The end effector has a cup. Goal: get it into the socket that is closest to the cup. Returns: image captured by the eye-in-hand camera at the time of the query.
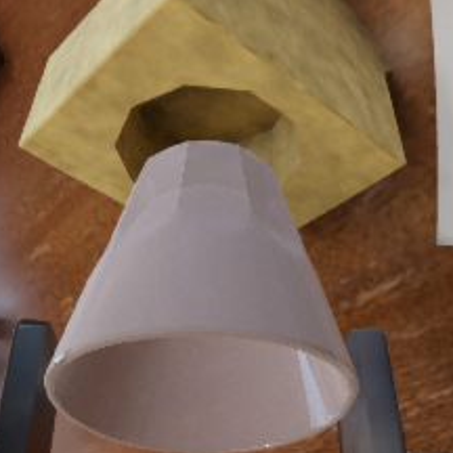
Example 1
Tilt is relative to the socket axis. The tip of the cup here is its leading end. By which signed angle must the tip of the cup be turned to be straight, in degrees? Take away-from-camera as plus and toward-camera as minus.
-5°
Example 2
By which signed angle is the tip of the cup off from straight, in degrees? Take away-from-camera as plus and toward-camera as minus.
+5°
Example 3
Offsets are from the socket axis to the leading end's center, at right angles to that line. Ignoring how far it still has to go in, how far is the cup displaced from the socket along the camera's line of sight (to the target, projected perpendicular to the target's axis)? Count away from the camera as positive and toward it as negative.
+2.0 mm
